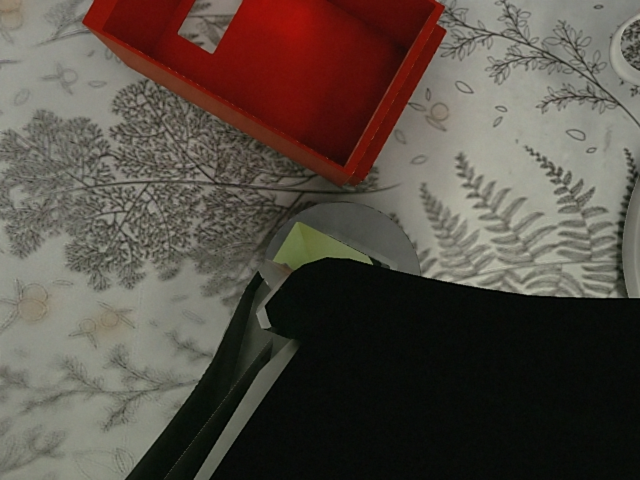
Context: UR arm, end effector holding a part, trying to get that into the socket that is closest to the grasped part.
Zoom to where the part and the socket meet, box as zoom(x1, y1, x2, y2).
zoom(150, 100, 470, 420)
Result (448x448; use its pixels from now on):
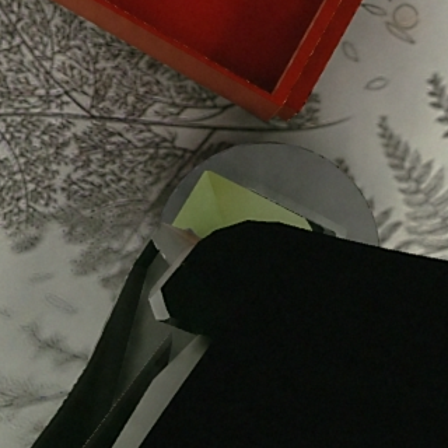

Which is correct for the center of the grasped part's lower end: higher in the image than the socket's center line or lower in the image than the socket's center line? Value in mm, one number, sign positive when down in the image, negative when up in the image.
-6.0

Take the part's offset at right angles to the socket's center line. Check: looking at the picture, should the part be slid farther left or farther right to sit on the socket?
Farther right

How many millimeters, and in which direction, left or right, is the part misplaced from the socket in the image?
11.0 mm, left
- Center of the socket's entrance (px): x=268, y=255

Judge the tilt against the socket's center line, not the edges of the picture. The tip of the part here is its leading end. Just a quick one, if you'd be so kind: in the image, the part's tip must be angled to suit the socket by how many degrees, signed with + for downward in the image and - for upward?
+23°

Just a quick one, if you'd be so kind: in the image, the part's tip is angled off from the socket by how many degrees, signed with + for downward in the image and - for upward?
-23°

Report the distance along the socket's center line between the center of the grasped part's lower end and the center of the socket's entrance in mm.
Hard to tell from nearly end-on: roughly 16 to 31 mm. A side view would help.
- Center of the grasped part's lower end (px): x=226, y=241
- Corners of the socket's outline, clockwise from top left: x=246, y=185, x=338, y=233, x=290, y=325, x=197, y=278
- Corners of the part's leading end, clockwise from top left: x=205, y=167, x=306, y=218, x=245, y=307, x=145, y=265

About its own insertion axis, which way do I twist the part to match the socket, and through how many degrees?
Counterclockwise, through 2 degrees.

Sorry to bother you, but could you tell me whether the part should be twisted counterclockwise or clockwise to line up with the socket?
Counterclockwise

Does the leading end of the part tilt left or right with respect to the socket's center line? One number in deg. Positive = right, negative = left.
-7

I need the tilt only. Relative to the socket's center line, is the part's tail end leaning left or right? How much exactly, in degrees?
7° right
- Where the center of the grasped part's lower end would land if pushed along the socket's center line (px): x=224, y=232
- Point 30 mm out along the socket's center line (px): x=284, y=276
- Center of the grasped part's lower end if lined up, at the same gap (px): x=278, y=269
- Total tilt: 24°
